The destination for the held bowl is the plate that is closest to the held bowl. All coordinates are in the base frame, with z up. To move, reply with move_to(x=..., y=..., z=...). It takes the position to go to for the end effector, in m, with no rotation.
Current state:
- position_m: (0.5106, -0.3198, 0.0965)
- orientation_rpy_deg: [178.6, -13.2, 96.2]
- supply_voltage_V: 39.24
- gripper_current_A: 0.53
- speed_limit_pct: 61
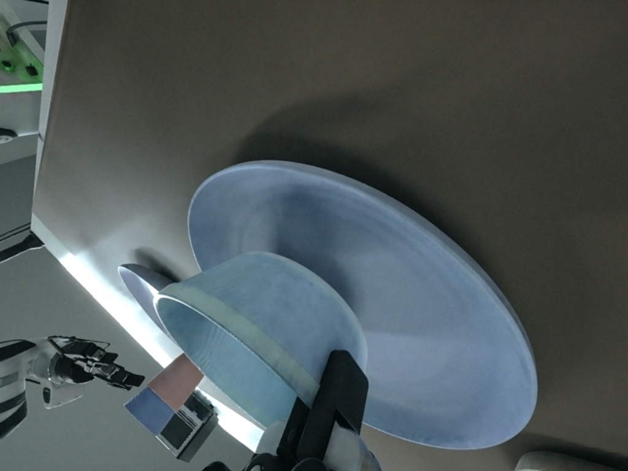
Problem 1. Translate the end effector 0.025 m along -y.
move_to(x=0.5106, y=-0.3448, z=0.0965)
